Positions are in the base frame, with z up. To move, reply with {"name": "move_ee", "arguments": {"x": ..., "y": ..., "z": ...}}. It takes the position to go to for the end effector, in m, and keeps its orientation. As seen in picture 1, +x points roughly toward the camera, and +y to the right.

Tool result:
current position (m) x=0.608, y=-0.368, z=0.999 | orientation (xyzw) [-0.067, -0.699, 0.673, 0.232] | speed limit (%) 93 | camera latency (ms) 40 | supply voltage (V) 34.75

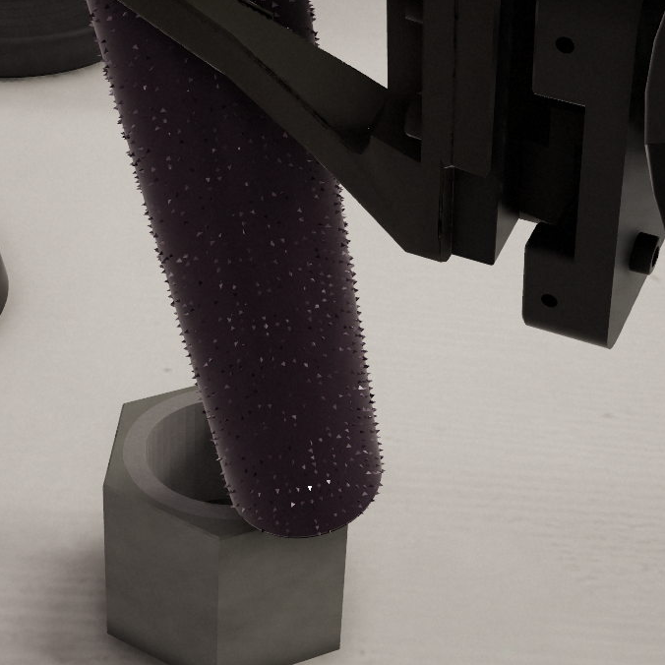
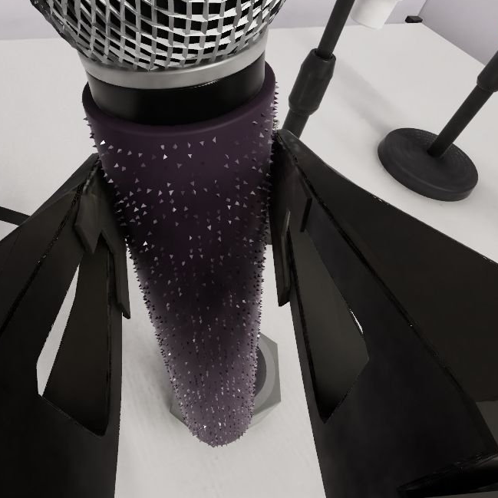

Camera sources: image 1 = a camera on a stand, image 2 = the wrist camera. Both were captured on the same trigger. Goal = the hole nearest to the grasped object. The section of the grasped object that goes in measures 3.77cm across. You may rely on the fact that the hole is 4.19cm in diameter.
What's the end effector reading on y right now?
-0.368 m
